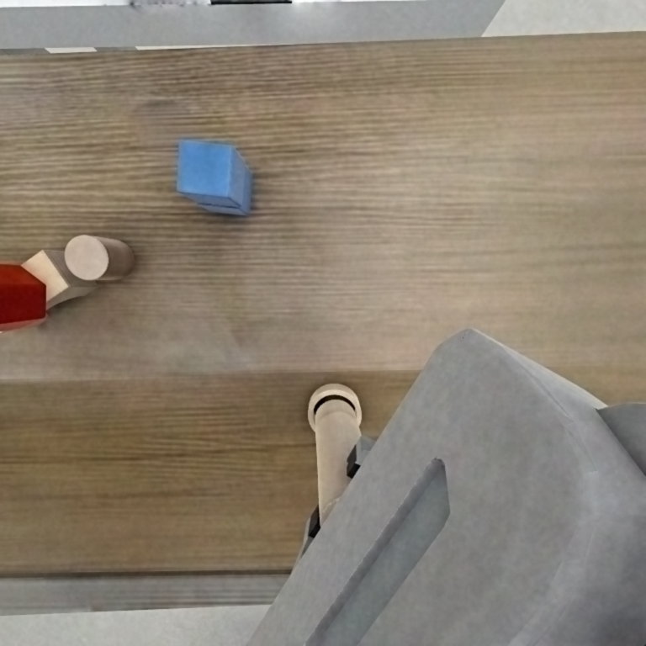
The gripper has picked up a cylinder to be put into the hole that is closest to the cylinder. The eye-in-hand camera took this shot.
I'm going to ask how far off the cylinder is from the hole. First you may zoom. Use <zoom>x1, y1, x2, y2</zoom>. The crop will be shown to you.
<zoom>270, 360, 410, 500</zoom>
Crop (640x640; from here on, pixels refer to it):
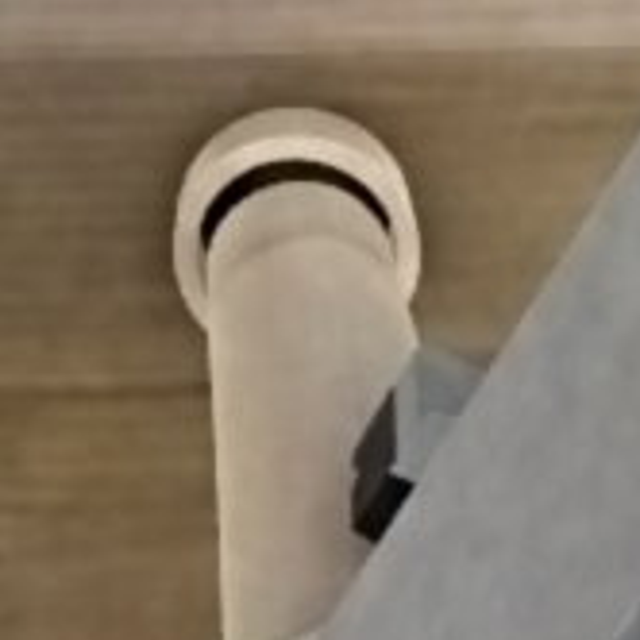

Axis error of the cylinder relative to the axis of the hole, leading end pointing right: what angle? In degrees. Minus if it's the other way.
-3

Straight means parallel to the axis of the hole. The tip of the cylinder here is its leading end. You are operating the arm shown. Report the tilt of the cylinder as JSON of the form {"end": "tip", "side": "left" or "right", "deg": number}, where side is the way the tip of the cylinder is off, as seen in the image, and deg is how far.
{"end": "tip", "side": "left", "deg": 3}

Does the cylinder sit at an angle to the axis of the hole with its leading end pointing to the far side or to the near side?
Near side

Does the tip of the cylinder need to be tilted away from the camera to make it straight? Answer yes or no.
yes

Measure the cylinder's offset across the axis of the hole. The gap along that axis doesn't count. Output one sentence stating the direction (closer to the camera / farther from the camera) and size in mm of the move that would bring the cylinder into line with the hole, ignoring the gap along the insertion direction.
Move it 2 mm farther from the camera.

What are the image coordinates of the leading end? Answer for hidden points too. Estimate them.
(299, 264)

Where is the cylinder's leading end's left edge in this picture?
(205, 272)

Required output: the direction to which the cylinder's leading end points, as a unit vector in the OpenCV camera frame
[-0.04, -0.24, 0.97]

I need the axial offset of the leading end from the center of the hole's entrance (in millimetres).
8 mm

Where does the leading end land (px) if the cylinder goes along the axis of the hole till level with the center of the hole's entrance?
(297, 243)
